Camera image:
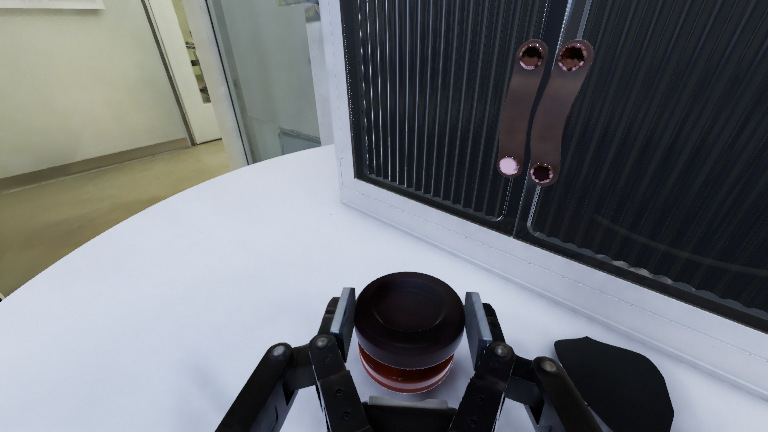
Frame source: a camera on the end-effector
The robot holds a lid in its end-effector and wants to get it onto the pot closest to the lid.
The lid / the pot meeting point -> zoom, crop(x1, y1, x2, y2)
crop(250, 202, 480, 432)
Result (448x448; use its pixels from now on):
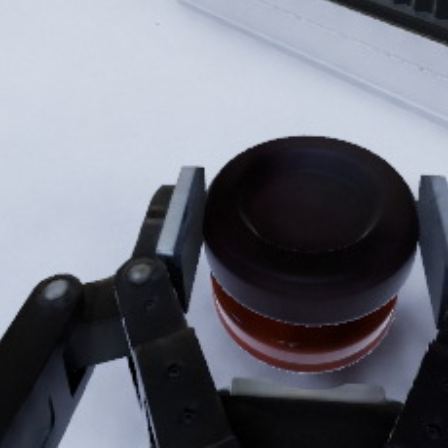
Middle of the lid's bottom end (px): x=308, y=236

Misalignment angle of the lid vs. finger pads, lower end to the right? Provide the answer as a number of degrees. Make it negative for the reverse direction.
0
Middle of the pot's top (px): x=304, y=256

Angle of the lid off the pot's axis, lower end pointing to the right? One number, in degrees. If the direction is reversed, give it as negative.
1
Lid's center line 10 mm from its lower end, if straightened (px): x=309, y=214

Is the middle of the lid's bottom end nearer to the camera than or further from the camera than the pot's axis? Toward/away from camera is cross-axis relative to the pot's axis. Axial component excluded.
Nearer

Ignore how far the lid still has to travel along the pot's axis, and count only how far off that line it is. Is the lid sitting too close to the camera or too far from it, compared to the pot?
Too close

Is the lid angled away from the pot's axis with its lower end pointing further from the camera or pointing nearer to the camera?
Nearer
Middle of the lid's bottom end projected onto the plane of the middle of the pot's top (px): x=307, y=273
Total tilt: 5°
